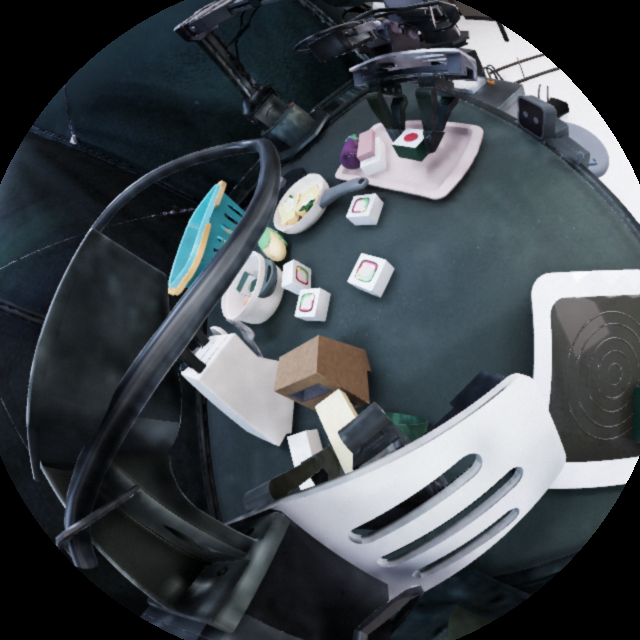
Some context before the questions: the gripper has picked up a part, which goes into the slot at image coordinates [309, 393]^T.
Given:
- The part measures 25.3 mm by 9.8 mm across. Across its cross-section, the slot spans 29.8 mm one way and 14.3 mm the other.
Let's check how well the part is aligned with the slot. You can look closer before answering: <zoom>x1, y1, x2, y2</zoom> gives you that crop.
<zoom>260, 330, 410, 480</zoom>
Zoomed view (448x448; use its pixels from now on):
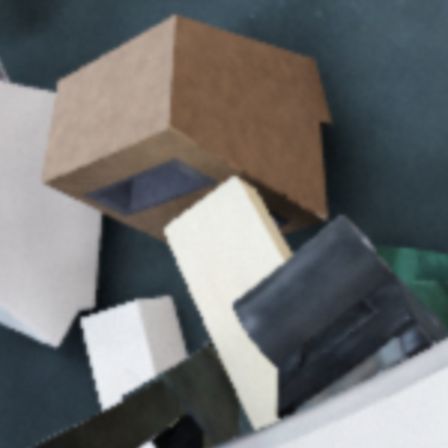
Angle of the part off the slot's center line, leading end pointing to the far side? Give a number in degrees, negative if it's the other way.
11
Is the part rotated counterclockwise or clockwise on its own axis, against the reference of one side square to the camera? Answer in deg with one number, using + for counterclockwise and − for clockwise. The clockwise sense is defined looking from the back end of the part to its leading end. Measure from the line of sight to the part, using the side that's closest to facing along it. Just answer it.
20
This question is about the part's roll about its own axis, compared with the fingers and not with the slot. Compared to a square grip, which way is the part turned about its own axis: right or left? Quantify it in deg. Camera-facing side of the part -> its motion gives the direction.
0°
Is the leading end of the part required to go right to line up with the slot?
No
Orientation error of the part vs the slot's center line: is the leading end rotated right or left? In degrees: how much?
Left, 22°
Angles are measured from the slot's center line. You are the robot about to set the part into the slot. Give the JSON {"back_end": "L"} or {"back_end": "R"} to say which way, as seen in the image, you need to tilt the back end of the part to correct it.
{"back_end": "L"}
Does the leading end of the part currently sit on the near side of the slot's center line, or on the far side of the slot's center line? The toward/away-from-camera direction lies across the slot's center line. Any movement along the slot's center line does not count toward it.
Near side
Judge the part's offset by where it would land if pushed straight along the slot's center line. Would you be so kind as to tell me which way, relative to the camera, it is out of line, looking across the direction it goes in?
Toward the camera
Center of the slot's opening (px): (149, 189)
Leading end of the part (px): (208, 207)
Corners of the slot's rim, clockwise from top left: (95, 194), (170, 164), (205, 184), (130, 211)
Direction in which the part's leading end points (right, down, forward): [-0.34, -0.54, 0.77]
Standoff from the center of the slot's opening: 7.8 mm
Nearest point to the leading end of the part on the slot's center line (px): (147, 214)
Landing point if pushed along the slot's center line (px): (208, 182)
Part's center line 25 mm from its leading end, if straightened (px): (206, 294)
